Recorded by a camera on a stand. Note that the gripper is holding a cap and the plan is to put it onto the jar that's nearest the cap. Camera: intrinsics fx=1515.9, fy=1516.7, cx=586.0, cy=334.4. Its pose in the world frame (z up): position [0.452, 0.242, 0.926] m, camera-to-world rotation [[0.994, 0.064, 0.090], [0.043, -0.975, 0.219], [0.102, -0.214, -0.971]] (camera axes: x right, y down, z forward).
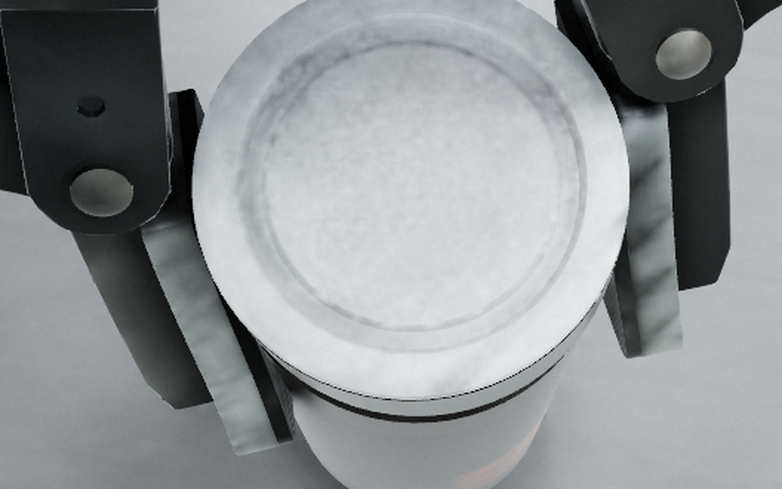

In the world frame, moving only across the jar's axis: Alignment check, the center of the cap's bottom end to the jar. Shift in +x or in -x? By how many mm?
-x, 0.3 mm
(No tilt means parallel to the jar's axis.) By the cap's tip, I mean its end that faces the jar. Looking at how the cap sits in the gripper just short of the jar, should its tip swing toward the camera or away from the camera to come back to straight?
Its tip should swing 3° toward the camera.
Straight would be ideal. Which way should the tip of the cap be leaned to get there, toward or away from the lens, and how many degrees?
Toward the lens, 3°
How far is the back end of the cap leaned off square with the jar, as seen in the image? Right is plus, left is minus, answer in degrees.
-3°
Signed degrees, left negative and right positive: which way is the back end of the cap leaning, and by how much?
-3°
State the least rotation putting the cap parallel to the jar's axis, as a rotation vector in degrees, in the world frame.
[-3, 2, 0]
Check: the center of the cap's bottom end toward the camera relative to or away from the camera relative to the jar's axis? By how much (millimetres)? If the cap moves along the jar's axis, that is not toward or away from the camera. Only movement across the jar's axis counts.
toward, 0.4 mm
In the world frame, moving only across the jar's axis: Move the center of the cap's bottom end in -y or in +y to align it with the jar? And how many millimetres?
+y, 0.4 mm
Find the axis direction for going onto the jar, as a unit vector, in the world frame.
[0.00, 0.00, -1.00]
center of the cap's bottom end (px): [419, 215]
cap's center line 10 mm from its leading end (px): [414, 189]
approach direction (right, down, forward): [-0.10, 0.21, 0.97]
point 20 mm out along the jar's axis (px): [416, 174]
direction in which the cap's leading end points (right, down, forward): [-0.06, 0.17, 0.98]
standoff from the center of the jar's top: 8.2 mm
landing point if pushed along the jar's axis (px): [419, 237]
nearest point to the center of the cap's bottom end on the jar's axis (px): [417, 211]
